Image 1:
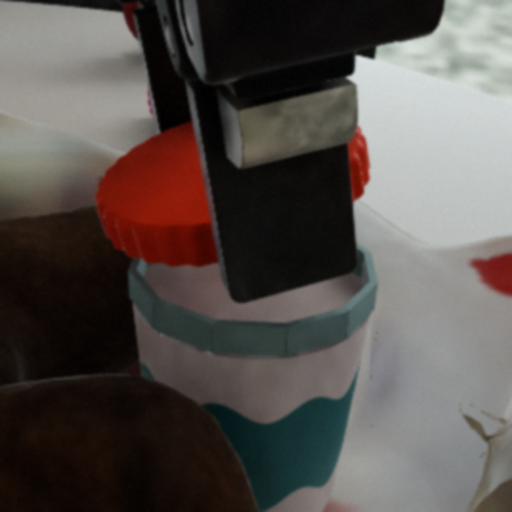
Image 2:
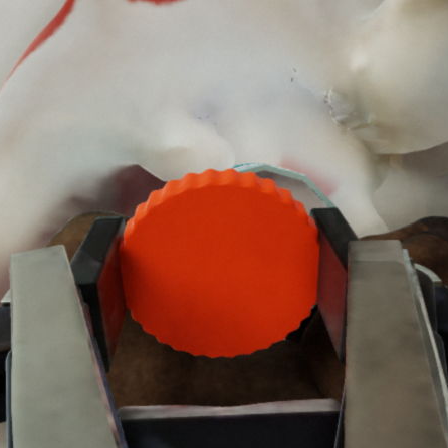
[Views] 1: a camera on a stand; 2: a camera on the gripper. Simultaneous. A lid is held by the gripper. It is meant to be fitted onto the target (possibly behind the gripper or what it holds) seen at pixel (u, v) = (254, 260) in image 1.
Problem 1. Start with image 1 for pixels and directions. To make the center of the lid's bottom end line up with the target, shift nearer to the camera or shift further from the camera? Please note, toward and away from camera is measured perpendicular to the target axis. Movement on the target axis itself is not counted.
Nearer
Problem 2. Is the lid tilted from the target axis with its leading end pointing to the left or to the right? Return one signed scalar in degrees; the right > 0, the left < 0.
15
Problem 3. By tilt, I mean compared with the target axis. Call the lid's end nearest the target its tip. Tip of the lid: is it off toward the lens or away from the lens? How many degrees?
Away from the lens, 4°
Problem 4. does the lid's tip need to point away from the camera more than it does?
no
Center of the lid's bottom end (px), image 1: (237, 193)
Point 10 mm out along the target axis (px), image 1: (256, 211)
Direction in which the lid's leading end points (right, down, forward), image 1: [0.20, 0.85, 0.49]
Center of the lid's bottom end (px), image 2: (220, 261)
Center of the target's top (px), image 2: (262, 249)
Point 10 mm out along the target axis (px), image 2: (266, 259)
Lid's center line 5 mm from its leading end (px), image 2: (221, 271)
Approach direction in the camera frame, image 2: [-0.02, -0.20, 0.98]
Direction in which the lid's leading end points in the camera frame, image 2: [-0.02, -0.45, 0.89]
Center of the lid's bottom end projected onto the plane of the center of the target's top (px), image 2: (220, 253)
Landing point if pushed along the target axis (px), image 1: (235, 234)
